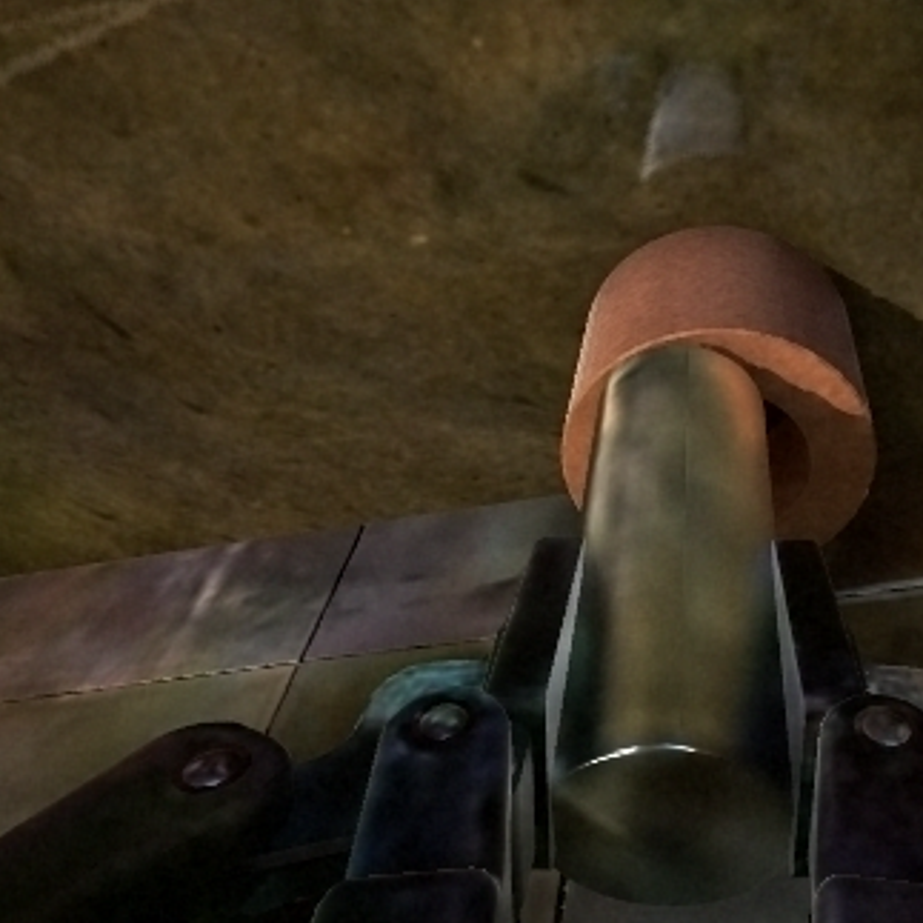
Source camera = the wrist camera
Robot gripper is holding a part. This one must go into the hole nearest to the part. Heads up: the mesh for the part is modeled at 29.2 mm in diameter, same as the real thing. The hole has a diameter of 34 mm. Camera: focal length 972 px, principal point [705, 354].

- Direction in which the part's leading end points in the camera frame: [0.00, -0.53, 0.85]
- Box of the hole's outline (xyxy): [627, 389, 810, 533]

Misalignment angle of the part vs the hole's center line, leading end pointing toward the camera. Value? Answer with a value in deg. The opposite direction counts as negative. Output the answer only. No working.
-1
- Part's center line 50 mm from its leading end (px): [673, 634]
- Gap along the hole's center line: 2.0 mm
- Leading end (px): [681, 413]
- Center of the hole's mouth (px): [718, 465]

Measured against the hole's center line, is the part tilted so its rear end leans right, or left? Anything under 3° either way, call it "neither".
neither
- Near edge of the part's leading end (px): [681, 342]

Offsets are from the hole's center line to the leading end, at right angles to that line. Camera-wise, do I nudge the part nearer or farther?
farther

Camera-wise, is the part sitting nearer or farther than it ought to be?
nearer
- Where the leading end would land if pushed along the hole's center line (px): [681, 406]
